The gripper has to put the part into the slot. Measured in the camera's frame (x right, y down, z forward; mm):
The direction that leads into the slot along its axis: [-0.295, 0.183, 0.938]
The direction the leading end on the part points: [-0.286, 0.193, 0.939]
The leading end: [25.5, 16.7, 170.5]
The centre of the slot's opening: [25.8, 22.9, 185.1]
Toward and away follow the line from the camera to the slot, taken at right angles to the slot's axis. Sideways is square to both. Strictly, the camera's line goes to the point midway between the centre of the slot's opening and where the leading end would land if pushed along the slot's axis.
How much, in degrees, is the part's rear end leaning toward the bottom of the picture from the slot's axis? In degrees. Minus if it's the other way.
-0.7
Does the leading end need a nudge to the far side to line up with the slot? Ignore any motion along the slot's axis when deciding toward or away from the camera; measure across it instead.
Yes
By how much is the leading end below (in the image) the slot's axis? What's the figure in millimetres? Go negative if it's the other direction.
-4.1
